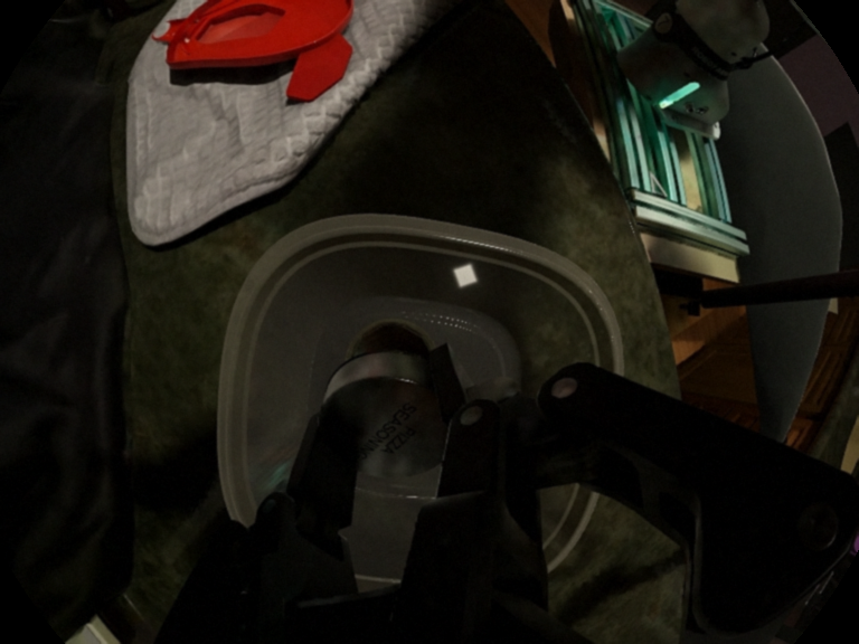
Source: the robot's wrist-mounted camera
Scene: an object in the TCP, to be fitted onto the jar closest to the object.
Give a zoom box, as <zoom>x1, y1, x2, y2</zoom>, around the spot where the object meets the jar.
<zoom>270, 260, 520, 510</zoom>
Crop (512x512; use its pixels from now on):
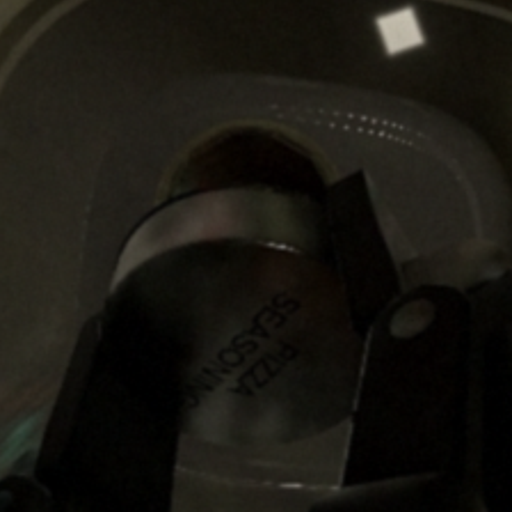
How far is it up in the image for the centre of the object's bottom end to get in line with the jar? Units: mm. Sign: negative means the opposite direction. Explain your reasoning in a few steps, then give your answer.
Leading end at x=247, y=297, jar at x=251, y=226
Gap along the axis ≈ 17.3 mm
Pushed straight on, it lands at x=246, y=277
Its miss has a component of 51.6 px down in the image
Scale that way ≈ 5.24 px/mm
Offset = 51.6 / 5.24 = 9.8 mm
Answer: 9.8
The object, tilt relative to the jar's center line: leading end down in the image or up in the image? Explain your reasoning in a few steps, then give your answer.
Leading end at x=247, y=297
10 mm back along its center line: x=244, y=339
If it were straight, that would be at x=247, y=312
The difference has a component of 28.6 px down in the image
At about 6.32 px/mm, that's 28.6 / 6.32 = 4.5 mm
Its back end leans asin(4.5 / 10) = 27° that way, so its leading end points up in the image
Answer: up
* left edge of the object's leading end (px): x=114, y=292
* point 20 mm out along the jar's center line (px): x=252, y=241
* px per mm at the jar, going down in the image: 5.3
